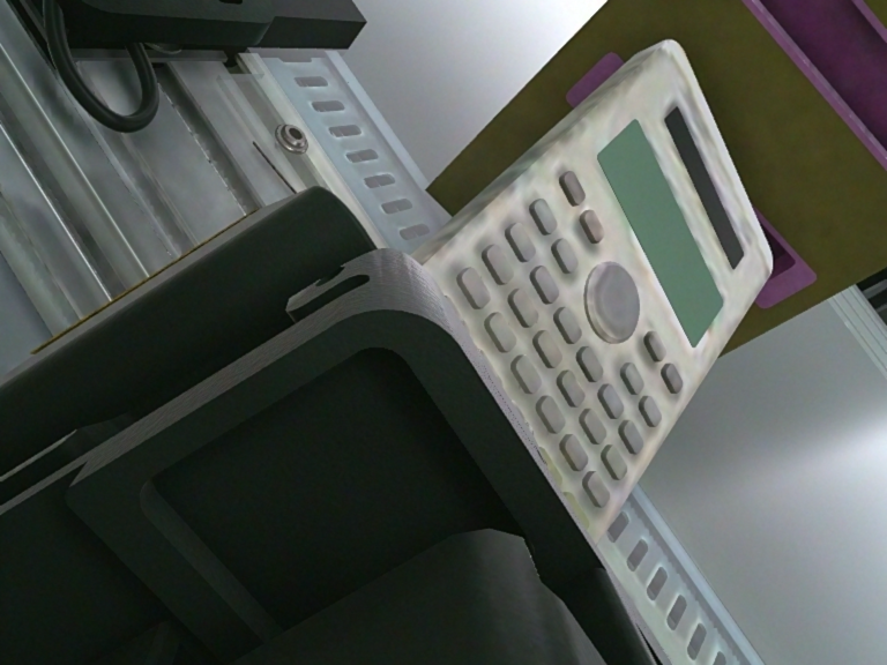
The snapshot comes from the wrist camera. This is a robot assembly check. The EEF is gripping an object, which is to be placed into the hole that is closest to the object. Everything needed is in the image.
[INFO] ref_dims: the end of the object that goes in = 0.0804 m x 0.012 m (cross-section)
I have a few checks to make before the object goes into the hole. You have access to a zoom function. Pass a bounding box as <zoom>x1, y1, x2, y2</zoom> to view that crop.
<zoom>377, 0, 887, 510</zoom>
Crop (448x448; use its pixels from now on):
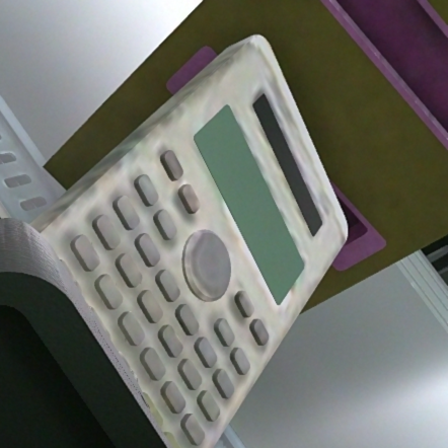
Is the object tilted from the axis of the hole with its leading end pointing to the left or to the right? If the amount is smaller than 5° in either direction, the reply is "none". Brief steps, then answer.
Leading end at (295, 140)
50 mm back along its center line: (232, 215)
If it were straight, that would be at (286, 203)
The difference has a component of 51.5 px to the left
At about 3.49 px/mm, that's 51.5 / 3.49 = 14.8 mm
Its rear end leans asin(14.8 / 50) = 17° that way, so its leading end points to the right
Answer: Right
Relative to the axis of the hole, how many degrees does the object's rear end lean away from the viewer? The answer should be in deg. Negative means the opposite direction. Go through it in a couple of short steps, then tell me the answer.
Leading end at (295, 140)
50 mm back along its center line: (232, 215)
If it were straight, that would be at (286, 203)
The difference has a component of 22.6 px away from the viewer
At about 3.02 px/mm, that's 22.6 / 3.02 = 7.5 mm
Its rear end leans asin(7.5 / 50) = 9° that way, so its leading end points toward the viewer
Answer: +9
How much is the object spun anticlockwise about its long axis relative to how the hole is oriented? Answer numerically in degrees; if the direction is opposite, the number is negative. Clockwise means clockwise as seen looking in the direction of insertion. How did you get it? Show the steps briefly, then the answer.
Across its leading end, its midline runs from (251, 41) to (334, 228)
Matched to the hole, that would run from (227, 57) to (360, 220)
So it's rolled about 16° clockwise
Answer: -16
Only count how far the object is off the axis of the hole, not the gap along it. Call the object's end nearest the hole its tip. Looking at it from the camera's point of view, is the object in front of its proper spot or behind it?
front
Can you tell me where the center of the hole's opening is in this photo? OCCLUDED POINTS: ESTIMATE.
(277, 165)
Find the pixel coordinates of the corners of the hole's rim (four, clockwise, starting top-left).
(183, 98), (219, 65), (370, 231), (329, 255)
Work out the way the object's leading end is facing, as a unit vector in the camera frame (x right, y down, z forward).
[0.59, -0.60, 0.54]
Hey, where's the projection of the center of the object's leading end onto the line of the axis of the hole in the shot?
(275, 177)
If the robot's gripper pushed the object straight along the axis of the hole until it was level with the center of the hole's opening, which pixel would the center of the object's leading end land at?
(297, 129)
